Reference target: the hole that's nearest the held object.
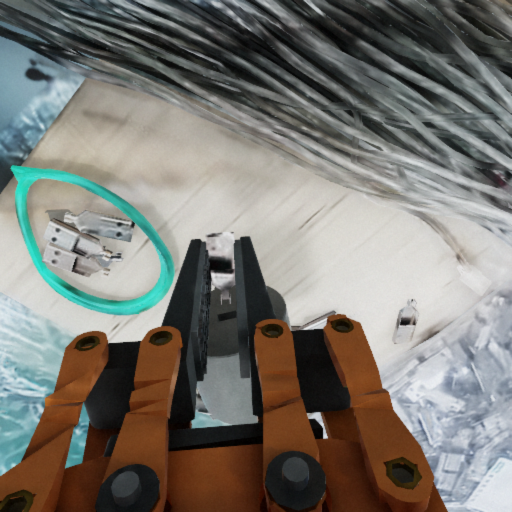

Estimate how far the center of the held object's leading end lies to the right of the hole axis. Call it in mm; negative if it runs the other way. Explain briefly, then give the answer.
Leading end at (225, 301), hole at (230, 315)
Gap along the axis ≈ 9.8 mm
Pushed straight in, it lands at (231, 317)
Its miss has a component of 0.2 px to the right
Scale that way ≈ 2.08 px/mm
Offset = 0.2 / 2.08 = 0.1 mm
=> 0.1

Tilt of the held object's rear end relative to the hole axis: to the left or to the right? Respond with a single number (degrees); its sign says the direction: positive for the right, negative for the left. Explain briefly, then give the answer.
Leading end at (225, 301)
30 mm back along its center line: (220, 245)
If it were straight, that would be at (208, 246)
The difference has a component of 12.5 px to the right
At about 2.32 px/mm, that's 12.5 / 2.32 = 5.4 mm
Its rear end leans asin(5.4 / 30) = 10° that way, so its leading end points to the left
=> 10

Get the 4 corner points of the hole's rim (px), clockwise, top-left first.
(217, 314), (243, 308), (243, 316), (216, 322)

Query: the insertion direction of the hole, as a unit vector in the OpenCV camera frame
[0.22, 0.85, 0.49]

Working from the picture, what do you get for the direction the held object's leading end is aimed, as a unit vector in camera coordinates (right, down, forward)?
[0.04, 0.87, 0.49]

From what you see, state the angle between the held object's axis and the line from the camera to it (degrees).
54 degrees
